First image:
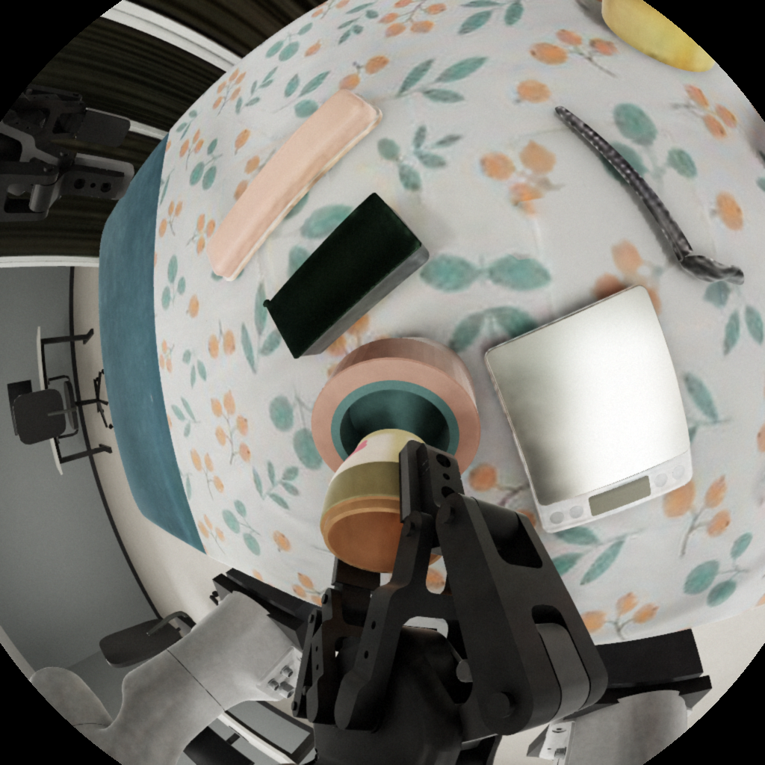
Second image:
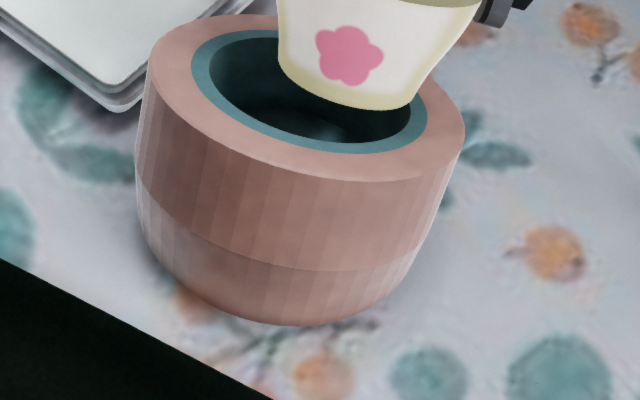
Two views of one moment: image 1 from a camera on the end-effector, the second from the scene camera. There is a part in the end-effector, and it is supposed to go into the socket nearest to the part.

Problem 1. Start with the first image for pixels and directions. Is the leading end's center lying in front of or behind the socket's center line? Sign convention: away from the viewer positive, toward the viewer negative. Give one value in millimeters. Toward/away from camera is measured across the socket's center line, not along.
+10.5
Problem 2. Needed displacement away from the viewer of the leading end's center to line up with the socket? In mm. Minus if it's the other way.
-10.5
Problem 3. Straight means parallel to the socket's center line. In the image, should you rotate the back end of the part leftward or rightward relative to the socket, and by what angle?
Leftward, 2°
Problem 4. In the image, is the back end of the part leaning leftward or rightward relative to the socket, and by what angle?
Rightward, 2°
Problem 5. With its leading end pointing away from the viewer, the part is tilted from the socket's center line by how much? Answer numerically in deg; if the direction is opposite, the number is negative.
-2
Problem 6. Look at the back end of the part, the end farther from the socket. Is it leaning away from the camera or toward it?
Away
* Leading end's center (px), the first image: (393, 457)
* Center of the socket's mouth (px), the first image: (394, 438)
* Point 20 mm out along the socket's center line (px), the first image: (390, 463)
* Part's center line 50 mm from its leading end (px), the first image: (385, 534)
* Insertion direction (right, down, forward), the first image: [0.12, -0.44, 0.89]
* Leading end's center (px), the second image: (345, 76)
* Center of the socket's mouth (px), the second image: (311, 86)
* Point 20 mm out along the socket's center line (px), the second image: (328, 21)
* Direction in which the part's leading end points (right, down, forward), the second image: [-0.26, 0.82, 0.50]
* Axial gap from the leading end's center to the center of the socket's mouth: 3.0 mm
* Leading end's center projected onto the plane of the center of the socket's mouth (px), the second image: (343, 85)
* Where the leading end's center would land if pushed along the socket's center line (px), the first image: (393, 454)
